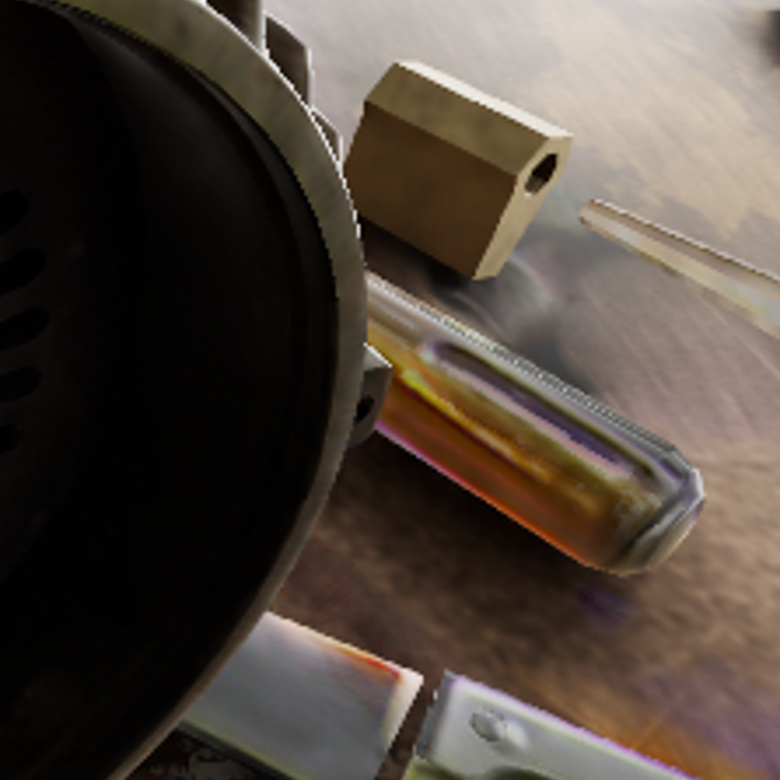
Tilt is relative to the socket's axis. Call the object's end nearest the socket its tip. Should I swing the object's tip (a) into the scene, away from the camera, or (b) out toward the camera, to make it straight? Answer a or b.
b

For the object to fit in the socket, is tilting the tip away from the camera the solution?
No

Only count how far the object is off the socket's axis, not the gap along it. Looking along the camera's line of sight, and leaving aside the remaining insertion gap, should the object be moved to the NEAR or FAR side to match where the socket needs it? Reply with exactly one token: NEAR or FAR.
FAR

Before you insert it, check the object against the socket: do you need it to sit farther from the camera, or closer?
Farther

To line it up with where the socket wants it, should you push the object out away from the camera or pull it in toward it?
Push out

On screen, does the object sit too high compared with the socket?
No

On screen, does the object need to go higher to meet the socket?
Yes

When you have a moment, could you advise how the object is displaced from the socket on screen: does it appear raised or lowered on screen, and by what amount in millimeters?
Lowered, 2.2 mm
